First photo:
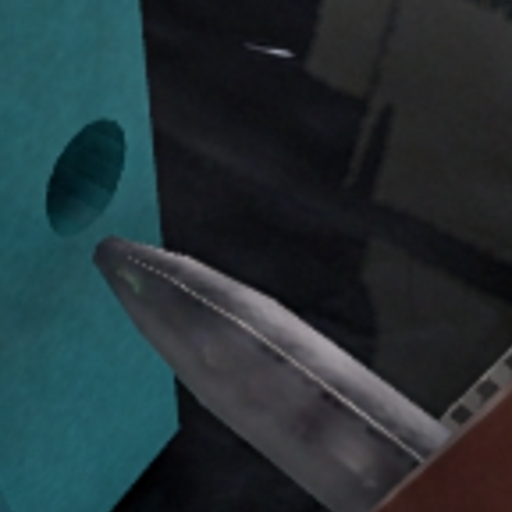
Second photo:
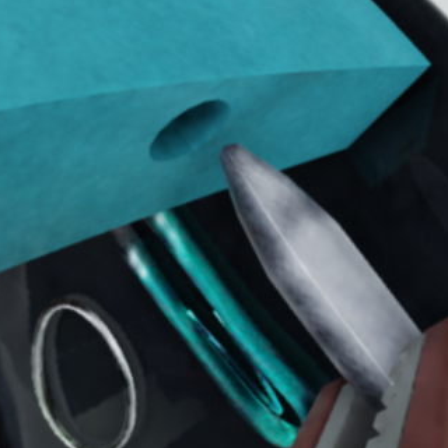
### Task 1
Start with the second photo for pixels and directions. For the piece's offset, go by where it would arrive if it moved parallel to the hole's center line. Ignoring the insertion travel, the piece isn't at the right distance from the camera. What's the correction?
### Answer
Bring it closer to the camera.
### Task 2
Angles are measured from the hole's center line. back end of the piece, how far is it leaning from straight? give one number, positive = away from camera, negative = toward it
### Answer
+7.4°
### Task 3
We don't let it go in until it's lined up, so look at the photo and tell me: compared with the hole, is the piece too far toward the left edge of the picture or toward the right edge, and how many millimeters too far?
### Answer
Toward the right edge, 2.2 mm
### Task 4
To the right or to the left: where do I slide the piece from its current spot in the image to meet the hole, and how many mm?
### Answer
To the left, 2.2 mm
